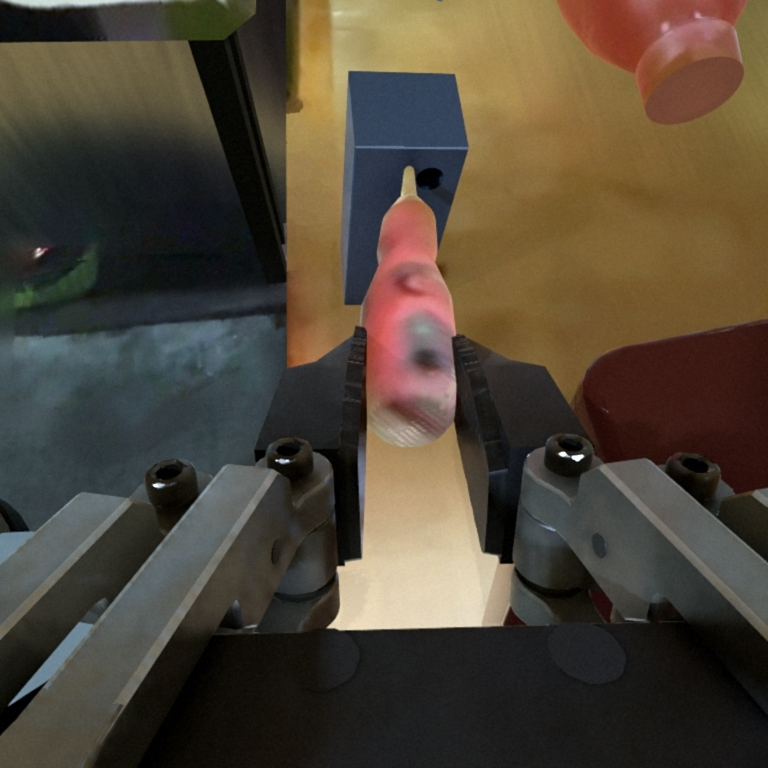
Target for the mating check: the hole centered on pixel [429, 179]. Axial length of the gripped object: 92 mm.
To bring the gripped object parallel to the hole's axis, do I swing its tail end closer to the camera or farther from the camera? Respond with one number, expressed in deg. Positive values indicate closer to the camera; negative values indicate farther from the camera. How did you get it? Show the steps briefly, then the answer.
Leading end at (408, 171)
50 mm back along its center line: (411, 286)
If it were straight, that would be at (428, 317)
The difference has a component of 26.6 px closer to the camera
At about 2.03 px/mm, that's 26.6 / 2.03 = 13.1 mm
Its tail end leans asin(13.1 / 50) = 15° that way, so its leading end points farther from the camera
Answer: -15

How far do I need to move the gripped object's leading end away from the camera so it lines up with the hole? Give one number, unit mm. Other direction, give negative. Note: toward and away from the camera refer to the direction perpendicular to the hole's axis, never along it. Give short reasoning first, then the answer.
Leading end at (408, 171), hole at (429, 179)
Gap along the axis ≈ 1.6 mm
Pushed straight in, it lands at (408, 167)
Its miss has a component of 15.4 px closer to the camera
Scale that way ≈ 2.36 px/mm
Offset = 15.4 / 2.36 = 6.5 mm
Answer: +6.5

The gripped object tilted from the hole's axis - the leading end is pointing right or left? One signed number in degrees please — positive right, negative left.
+3
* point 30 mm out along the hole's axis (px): (441, 259)
